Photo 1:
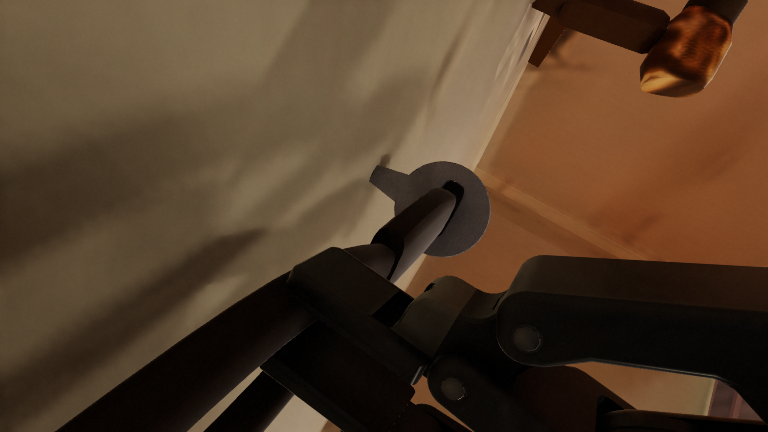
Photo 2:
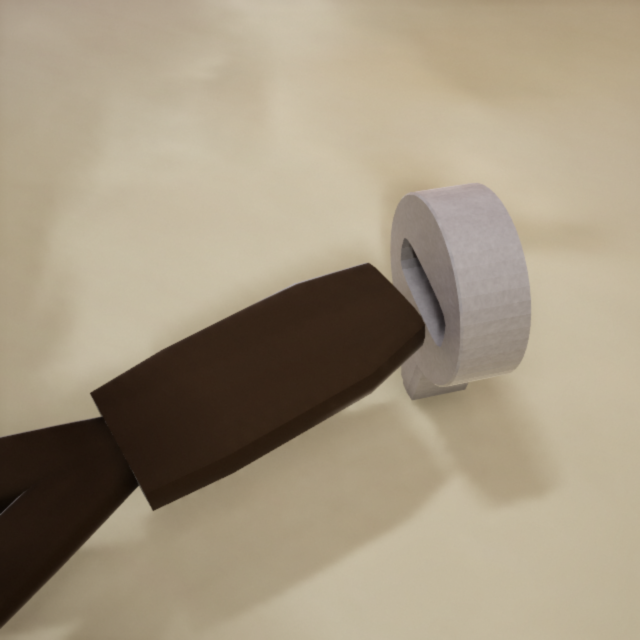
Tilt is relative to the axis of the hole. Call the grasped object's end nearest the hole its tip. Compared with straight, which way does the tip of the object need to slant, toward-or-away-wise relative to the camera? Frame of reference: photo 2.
Toward the camera
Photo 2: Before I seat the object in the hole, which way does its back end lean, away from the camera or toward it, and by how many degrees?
Toward the camera, by 10 degrees.
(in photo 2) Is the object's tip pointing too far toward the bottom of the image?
No
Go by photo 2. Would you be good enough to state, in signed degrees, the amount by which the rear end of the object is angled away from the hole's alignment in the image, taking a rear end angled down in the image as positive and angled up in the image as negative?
+18°
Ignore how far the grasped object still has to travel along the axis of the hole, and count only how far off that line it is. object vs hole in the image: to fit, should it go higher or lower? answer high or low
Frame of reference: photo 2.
high
